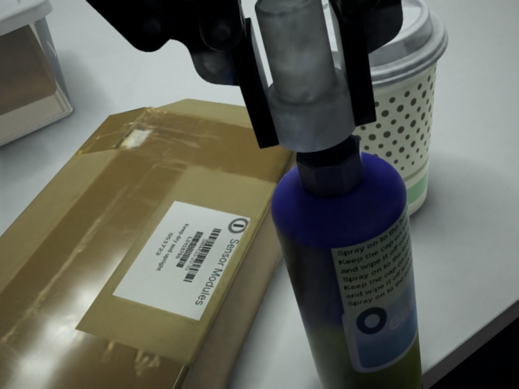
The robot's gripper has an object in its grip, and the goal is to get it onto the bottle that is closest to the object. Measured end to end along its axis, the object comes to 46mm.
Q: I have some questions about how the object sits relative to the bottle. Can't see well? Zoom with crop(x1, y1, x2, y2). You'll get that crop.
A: crop(200, 0, 500, 300)
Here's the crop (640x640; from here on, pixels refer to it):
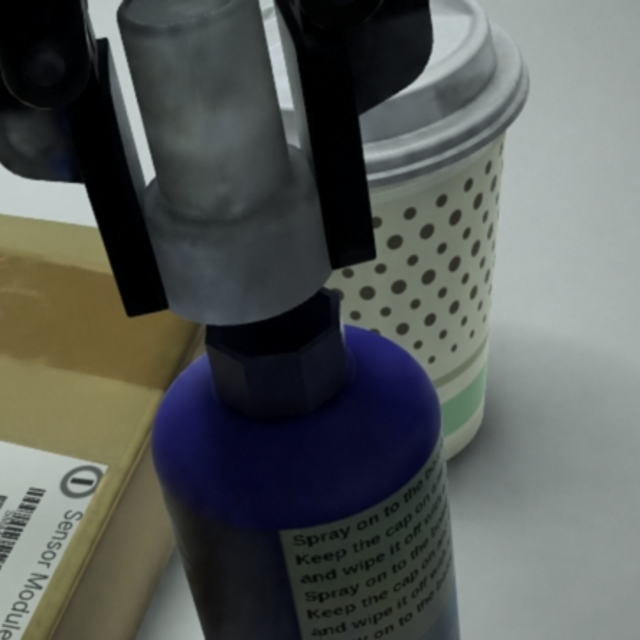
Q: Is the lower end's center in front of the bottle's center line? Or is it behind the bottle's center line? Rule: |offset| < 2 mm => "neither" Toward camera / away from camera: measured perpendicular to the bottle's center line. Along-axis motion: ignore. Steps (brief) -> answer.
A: Lower end at [245, 268], bottle at [271, 318]
Gap along the axis ≈ 11.2 mm
Pushed straight on, it lands at [257, 324]
Its miss has a component of 3.5 px toward the viewer
Scale that way ≈ 3.63 px/mm
Offset = 3.5 / 3.63 = 1.0 mm
So: neither
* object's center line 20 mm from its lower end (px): [220, 159]
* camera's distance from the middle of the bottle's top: 20.5 cm
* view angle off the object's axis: 55 degrees
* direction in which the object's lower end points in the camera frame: [0.24, 0.73, 0.64]
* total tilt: 1 degree
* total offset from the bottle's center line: 2.7 mm
